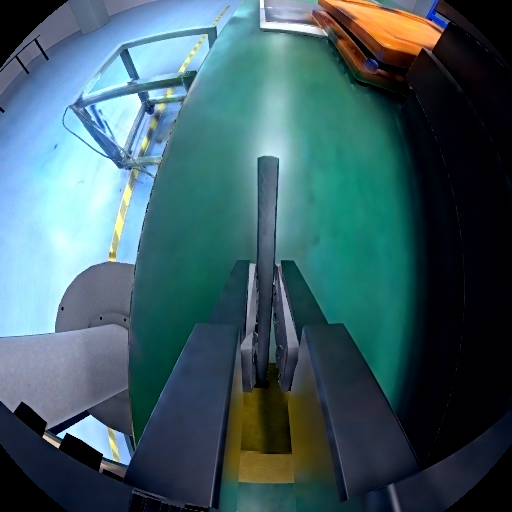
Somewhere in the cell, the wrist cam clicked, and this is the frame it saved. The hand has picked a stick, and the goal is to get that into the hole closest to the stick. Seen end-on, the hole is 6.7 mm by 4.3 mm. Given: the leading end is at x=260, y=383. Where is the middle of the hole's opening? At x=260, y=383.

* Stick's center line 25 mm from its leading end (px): x=263, y=326
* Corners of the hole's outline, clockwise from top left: x=252, y=379, x=269, y=380, x=269, y=388, x=251, y=387
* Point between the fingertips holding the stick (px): x=264, y=282
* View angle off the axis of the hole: 41.0°
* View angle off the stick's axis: 51.5°
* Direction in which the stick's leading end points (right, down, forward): [-0.03, 1.00, 0.09]
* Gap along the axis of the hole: 0.4 mm
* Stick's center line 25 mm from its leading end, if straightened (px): x=269, y=333
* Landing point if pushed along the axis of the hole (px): x=260, y=384
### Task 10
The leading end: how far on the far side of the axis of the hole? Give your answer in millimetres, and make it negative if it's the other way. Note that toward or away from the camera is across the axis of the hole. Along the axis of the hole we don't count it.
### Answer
-0.1
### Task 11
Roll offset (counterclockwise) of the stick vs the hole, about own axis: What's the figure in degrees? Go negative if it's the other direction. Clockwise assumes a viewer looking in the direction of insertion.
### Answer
+0.1
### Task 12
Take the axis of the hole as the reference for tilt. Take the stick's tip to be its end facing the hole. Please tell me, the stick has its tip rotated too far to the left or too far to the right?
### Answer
Too far to the right.
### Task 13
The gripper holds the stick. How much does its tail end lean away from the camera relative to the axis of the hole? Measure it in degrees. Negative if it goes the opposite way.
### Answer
+10.1
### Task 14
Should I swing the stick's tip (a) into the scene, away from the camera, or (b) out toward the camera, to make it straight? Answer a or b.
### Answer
a
